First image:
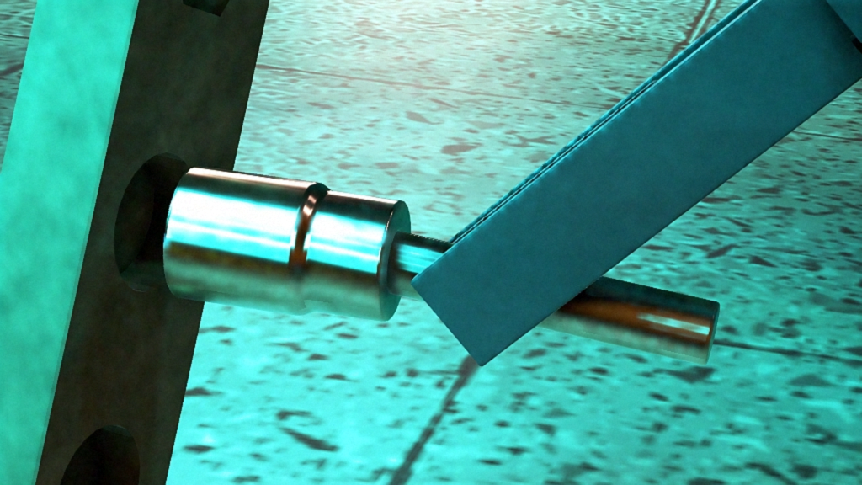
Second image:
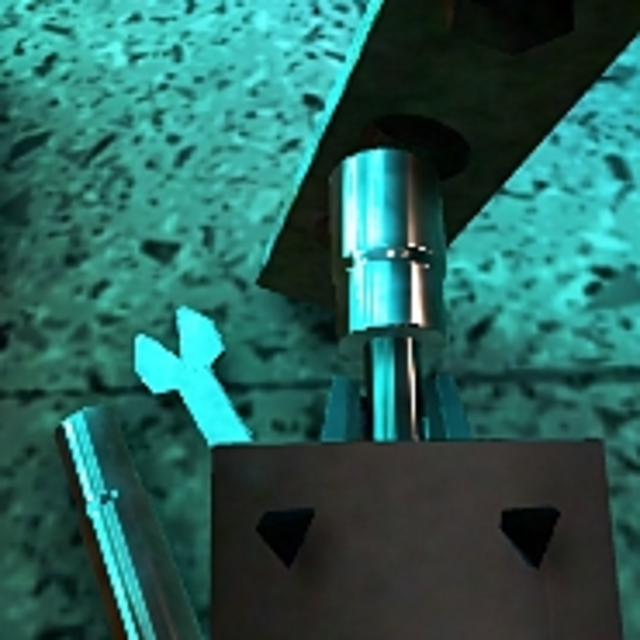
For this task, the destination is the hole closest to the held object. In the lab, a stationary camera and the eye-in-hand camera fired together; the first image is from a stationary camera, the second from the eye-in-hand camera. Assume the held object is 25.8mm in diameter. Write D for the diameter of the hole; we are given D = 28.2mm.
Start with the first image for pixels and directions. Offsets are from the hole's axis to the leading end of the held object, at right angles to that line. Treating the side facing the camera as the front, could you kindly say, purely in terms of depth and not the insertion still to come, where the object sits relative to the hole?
In front of it
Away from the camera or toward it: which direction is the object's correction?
Away from the camera.
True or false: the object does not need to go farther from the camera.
False
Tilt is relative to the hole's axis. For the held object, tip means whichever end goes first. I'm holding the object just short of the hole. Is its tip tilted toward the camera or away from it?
Toward the camera.
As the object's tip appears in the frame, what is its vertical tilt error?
Tip tilted down
